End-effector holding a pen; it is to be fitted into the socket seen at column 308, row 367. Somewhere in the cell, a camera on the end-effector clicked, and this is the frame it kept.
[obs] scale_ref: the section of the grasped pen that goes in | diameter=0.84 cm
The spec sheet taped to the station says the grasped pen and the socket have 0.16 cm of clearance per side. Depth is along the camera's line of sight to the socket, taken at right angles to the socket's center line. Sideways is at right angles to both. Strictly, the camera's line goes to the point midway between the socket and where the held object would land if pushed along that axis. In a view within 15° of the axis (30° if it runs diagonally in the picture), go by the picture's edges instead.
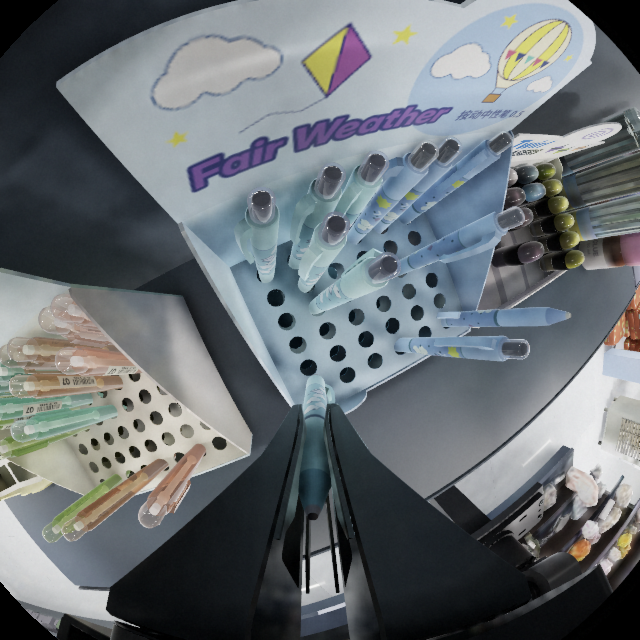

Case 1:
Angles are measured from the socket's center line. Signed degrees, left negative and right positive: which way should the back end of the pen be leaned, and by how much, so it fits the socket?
+6.0°

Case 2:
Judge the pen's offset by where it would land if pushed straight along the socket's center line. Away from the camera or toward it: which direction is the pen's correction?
Toward the camera.

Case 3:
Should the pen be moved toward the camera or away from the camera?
toward the camera

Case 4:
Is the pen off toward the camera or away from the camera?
away from the camera

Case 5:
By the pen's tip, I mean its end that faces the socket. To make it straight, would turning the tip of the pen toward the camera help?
Yes
